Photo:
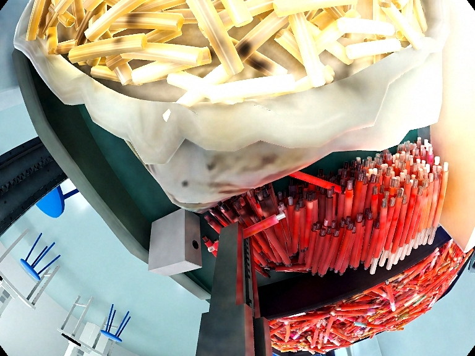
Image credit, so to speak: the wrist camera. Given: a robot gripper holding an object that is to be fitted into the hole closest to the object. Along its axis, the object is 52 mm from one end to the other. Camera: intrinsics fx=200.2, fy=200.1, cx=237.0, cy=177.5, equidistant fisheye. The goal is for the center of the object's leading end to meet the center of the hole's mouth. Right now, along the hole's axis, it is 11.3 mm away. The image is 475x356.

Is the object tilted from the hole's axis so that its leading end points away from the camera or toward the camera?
toward
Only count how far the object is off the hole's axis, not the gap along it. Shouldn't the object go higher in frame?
Yes
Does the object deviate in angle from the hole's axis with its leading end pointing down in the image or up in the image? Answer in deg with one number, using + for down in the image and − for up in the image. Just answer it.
4
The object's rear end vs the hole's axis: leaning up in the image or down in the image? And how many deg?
up, 4 degrees
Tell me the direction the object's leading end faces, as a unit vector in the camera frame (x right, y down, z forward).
[-0.86, 0.48, 0.19]
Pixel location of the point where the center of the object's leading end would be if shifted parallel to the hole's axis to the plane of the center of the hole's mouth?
[194, 254]
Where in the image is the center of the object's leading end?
[208, 250]
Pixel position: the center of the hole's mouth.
[195, 244]
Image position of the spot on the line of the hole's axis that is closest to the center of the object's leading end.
[208, 239]
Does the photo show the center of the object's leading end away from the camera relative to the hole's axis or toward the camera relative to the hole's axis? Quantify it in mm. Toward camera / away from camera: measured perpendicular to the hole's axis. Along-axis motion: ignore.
toward, 4.7 mm
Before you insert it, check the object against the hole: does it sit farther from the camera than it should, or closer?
Closer
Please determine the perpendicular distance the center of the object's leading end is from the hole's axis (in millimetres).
7.7 mm
